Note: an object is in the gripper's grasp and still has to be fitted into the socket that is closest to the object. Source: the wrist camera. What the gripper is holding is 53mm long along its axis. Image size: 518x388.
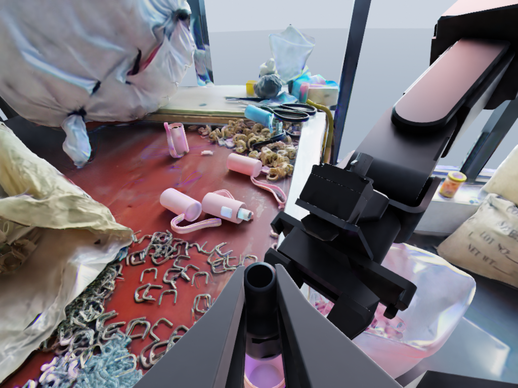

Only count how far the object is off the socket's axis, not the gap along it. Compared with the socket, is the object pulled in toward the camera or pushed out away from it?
Pushed out
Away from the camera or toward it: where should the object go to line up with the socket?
Toward it
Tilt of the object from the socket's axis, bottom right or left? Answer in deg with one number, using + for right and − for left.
1
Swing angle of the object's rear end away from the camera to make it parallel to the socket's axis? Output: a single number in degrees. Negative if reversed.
-1
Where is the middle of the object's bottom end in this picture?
[263, 332]
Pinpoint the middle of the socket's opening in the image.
[265, 359]
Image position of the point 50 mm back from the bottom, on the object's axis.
[260, 279]
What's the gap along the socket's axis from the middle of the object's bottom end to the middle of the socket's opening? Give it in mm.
31.3 mm
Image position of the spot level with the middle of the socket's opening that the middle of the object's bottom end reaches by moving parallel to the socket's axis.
[264, 352]
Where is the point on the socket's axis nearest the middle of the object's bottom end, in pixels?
[264, 339]
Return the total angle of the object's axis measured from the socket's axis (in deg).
1 degree
